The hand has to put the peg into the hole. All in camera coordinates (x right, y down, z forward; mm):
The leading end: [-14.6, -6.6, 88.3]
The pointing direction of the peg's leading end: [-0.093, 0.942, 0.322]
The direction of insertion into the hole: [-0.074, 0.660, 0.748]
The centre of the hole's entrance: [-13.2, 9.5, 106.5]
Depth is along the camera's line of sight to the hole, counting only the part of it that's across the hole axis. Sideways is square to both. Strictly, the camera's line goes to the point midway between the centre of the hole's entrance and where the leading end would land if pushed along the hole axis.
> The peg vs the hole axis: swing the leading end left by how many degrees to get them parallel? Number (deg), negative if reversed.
-5

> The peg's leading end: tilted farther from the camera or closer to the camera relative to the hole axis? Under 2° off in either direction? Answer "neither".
closer

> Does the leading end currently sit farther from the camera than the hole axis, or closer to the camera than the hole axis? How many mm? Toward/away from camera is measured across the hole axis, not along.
farther, 0.5 mm

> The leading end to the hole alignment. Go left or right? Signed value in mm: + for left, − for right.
-3.2
